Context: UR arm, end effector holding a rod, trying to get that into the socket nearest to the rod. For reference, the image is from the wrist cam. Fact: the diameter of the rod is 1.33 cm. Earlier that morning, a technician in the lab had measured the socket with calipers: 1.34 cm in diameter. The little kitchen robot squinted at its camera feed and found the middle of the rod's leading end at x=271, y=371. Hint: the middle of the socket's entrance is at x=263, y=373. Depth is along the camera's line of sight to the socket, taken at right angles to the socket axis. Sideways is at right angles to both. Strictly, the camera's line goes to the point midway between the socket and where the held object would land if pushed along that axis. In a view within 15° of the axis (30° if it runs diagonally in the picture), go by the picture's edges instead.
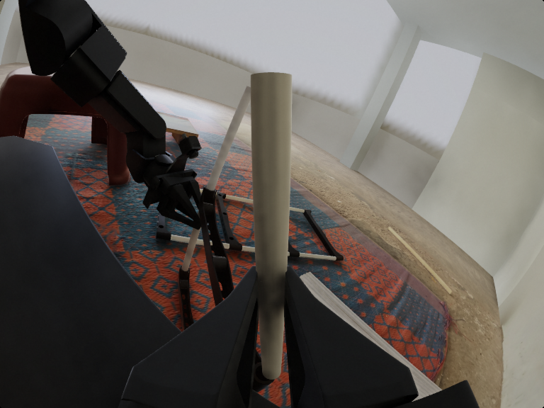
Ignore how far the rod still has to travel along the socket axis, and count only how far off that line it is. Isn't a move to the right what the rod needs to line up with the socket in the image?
No

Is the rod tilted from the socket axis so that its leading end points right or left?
Right

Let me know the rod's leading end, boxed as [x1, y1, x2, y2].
[262, 364, 280, 379]

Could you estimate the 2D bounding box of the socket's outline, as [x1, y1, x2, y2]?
[255, 365, 272, 381]

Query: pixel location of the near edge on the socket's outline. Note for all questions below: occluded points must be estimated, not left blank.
x=258, y=378

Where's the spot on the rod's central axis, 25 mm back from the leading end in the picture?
x=271, y=356

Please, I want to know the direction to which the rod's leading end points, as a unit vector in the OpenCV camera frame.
[0.00, 0.92, 0.40]

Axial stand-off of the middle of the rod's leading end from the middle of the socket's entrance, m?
0.006 m

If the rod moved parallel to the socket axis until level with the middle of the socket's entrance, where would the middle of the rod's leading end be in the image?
x=268, y=374

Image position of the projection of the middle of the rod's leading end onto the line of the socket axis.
x=267, y=370
